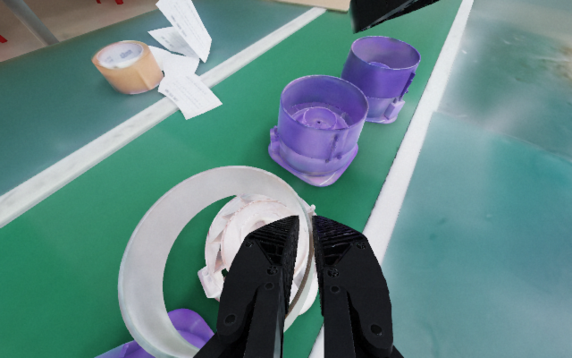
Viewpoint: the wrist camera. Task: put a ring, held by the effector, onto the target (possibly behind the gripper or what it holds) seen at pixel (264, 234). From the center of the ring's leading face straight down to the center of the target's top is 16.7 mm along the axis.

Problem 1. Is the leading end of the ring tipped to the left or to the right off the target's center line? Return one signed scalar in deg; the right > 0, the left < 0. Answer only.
4

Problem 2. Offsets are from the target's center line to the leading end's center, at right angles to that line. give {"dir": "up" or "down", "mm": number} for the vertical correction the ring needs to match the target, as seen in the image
{"dir": "up", "mm": 23}

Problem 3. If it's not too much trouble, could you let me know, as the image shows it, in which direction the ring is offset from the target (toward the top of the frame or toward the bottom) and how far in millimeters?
Toward the bottom of the frame, 23 mm

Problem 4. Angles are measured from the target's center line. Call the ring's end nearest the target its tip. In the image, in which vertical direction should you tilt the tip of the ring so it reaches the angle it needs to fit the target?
Up

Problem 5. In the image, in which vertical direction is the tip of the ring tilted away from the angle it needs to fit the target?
Down
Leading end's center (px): [238, 256]
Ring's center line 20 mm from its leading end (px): [232, 249]
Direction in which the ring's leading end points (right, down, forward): [0.04, 0.58, 0.81]
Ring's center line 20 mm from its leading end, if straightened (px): [233, 251]
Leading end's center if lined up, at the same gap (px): [263, 229]
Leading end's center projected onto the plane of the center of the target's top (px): [242, 259]
